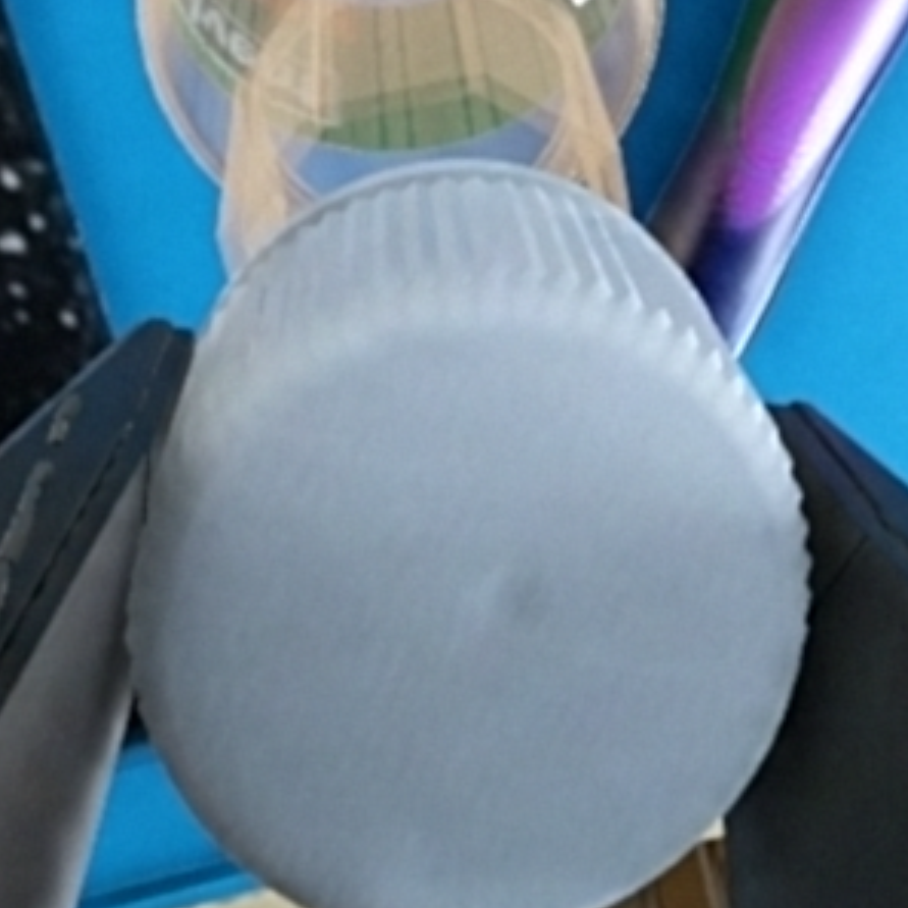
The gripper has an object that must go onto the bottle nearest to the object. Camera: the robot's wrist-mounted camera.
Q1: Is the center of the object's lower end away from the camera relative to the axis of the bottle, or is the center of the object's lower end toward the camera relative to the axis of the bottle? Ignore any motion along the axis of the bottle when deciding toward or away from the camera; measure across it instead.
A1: away
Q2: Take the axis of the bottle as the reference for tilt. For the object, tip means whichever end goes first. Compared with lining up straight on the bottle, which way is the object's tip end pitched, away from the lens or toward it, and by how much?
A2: Away from the lens, 17°
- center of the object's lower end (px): [456, 425]
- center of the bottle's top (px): [436, 263]
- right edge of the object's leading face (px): [719, 385]
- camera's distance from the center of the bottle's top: 10.2 cm
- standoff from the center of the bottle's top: 8 mm
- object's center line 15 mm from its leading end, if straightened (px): [478, 619]
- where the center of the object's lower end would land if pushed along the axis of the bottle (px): [447, 346]
